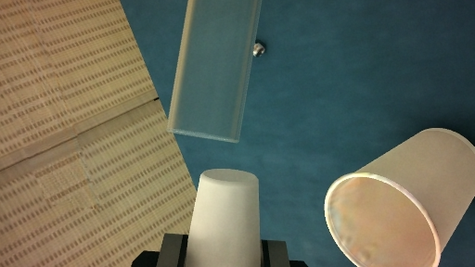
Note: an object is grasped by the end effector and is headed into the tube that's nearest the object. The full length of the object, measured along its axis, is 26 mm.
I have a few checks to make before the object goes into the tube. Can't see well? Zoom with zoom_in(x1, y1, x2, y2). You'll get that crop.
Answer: zoom_in(150, 47, 370, 267)
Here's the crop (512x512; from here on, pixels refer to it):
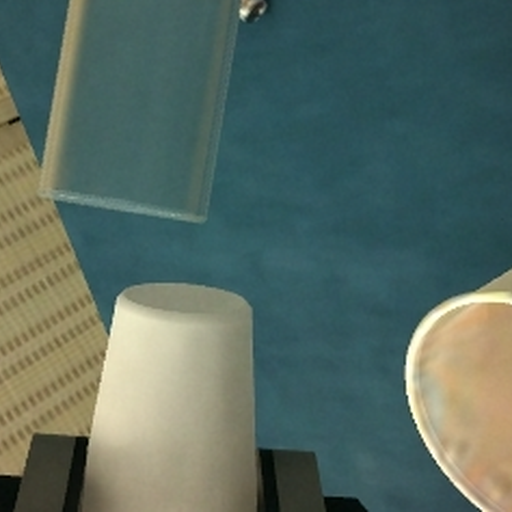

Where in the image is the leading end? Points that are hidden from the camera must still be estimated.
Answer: x=184, y=297

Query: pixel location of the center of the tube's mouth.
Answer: x=121, y=210

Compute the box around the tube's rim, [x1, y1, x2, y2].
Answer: [46, 198, 196, 222]

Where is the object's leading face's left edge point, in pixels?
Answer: x=116, y=292

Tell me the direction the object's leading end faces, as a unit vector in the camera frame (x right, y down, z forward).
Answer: [0.08, -0.98, -0.16]

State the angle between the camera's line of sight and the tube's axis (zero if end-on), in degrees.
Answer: 90 degrees

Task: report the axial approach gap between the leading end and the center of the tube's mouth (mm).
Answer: 8.5 mm

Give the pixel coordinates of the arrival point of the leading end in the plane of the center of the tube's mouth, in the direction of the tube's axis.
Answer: x=197, y=222

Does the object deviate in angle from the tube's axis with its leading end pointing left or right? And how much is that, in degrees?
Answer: left, 5 degrees

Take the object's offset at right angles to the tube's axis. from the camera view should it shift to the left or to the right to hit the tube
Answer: to the left

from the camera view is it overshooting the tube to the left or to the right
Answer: to the right

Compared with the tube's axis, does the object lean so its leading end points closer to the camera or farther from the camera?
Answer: closer

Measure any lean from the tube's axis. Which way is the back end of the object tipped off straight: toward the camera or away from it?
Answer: The back end is tipped away from the camera.
